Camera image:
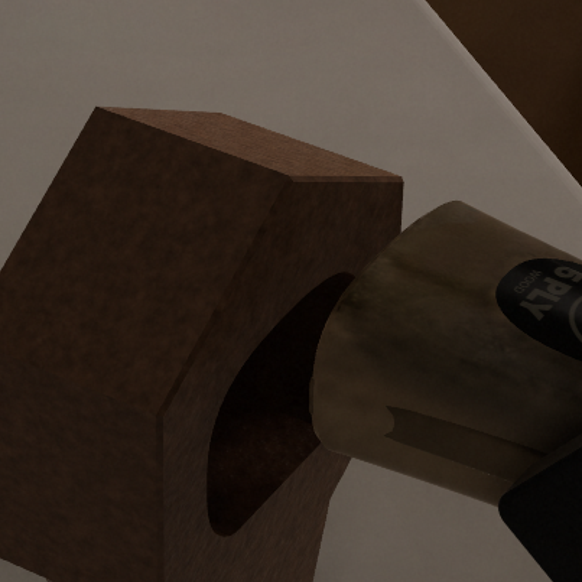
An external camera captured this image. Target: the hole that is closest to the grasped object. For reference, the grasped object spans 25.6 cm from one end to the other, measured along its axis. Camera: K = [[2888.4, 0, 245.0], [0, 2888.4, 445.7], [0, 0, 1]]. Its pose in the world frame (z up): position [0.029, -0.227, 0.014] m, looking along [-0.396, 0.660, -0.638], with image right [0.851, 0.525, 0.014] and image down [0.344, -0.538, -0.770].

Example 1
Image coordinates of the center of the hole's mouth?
(286, 398)
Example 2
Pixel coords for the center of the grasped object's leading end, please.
(384, 315)
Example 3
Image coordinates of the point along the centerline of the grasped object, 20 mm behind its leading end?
(531, 377)
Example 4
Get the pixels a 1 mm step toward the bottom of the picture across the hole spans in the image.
8.4
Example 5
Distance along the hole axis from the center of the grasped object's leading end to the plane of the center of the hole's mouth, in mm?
8.5 mm
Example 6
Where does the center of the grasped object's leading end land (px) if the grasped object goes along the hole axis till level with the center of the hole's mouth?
(321, 292)
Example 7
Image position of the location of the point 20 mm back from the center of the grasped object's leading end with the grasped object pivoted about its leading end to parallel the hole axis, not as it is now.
(537, 373)
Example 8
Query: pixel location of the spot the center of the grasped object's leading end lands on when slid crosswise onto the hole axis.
(349, 422)
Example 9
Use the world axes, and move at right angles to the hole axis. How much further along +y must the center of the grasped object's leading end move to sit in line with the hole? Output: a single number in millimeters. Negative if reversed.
-7.5
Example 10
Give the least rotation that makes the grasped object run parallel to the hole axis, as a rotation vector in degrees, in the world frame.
[0, 0, 4]
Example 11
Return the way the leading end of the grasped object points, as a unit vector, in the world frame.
[-1.00, 0.07, -0.01]
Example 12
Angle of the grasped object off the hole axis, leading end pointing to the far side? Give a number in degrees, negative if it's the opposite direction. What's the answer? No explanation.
3.2
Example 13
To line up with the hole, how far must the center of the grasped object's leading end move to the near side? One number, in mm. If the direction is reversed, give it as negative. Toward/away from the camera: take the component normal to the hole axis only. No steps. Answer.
-1.6
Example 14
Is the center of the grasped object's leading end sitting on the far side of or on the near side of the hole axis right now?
Near side
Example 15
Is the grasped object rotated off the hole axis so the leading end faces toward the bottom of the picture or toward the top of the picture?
Up
